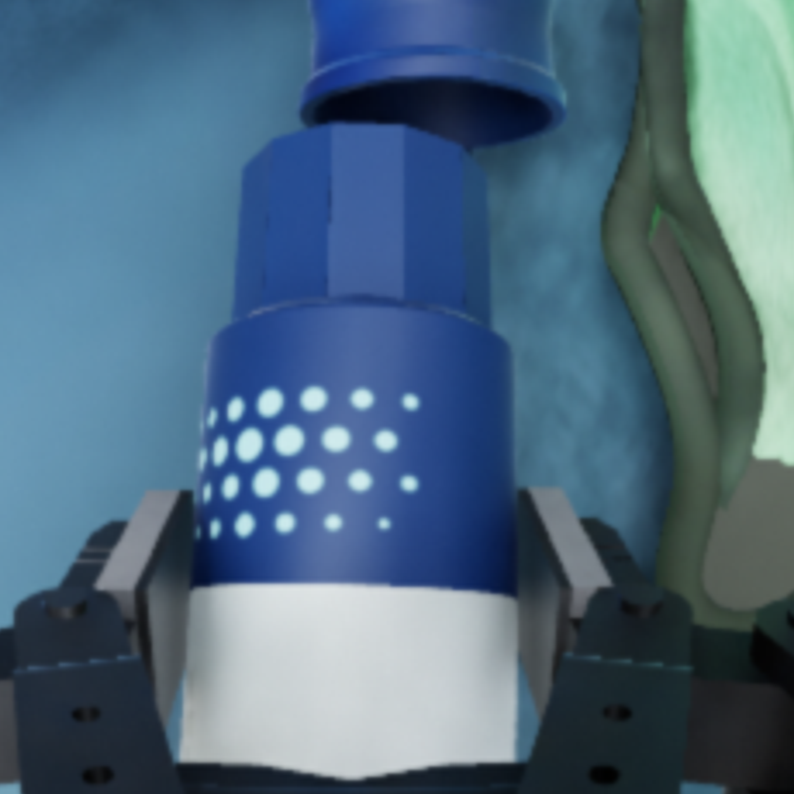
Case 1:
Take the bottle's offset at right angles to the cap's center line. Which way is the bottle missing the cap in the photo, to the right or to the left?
It's missing it to the left.

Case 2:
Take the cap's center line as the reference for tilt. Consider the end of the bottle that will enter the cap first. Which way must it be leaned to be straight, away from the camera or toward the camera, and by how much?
Toward the camera, 15.4°

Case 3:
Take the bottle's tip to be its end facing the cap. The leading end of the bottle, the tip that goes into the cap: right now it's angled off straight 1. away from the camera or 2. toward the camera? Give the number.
1

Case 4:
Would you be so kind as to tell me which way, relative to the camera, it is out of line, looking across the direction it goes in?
Toward the camera

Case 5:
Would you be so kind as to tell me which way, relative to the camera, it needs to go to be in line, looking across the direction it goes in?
Away from the camera
